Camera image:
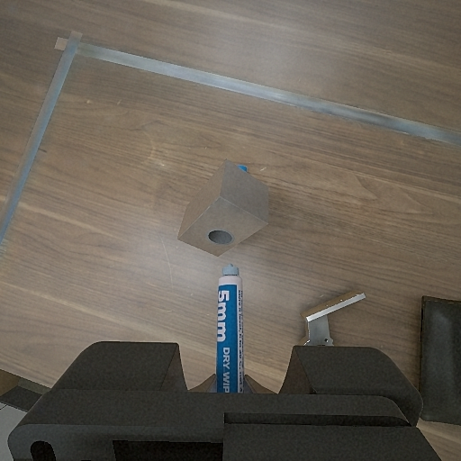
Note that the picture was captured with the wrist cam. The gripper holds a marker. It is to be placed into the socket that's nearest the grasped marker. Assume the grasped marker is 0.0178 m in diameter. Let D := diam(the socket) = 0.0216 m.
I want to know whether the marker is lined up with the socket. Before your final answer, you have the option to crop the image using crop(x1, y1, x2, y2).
crop(140, 180, 360, 400)
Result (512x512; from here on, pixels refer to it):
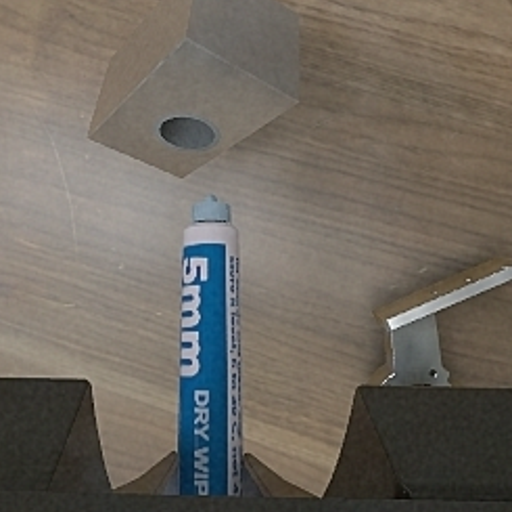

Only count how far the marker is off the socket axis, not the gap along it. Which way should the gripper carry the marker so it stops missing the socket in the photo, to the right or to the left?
It should carry it to the left.

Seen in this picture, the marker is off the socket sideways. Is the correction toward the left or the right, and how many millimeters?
Toward the left, 12 mm

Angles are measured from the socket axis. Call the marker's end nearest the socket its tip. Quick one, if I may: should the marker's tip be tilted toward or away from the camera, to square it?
Away

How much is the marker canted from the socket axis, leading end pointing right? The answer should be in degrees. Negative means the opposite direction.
-7

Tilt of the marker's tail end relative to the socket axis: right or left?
Right

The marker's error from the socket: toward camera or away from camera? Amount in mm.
Toward camera, 13 mm.

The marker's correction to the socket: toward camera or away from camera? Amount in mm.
Away from camera, 13 mm.

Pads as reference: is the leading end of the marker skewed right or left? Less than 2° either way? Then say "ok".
ok
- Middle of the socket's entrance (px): (187, 133)
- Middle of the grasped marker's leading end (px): (211, 194)
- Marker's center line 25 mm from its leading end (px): (211, 273)
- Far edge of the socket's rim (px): (185, 148)
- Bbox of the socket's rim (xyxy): [159, 117, 214, 148]
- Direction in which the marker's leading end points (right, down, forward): [0.00, -0.90, 0.43]
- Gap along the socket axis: 31 mm
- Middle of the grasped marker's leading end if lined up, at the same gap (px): (175, 206)
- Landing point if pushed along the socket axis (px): (220, 118)
